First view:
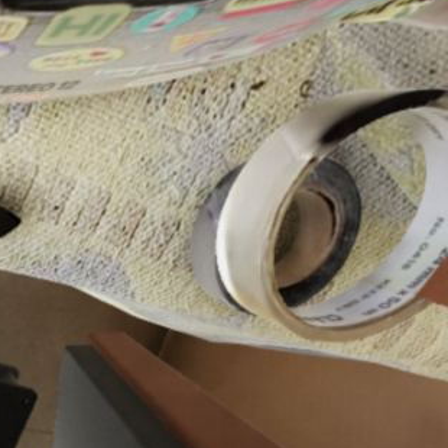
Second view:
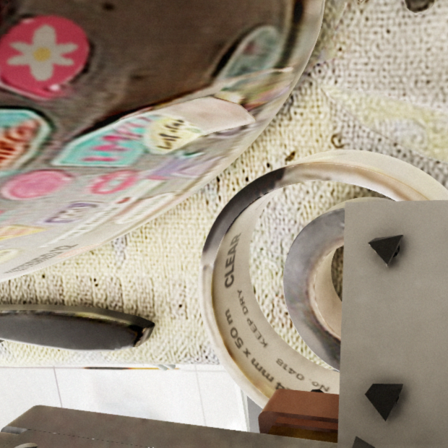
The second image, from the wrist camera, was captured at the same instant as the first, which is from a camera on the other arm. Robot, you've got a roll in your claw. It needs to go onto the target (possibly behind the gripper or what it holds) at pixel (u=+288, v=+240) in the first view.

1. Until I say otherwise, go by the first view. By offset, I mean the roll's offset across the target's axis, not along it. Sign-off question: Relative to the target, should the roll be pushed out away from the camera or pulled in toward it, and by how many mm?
In toward the camera, 1.3 mm

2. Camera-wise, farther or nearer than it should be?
Farther

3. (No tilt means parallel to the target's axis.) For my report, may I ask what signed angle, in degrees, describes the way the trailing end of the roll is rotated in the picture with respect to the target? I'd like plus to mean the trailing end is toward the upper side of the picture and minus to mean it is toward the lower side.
-3.1°

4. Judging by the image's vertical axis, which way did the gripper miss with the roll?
Up

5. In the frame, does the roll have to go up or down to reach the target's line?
It has to go down in the frame.

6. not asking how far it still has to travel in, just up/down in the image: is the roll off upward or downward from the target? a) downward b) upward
b
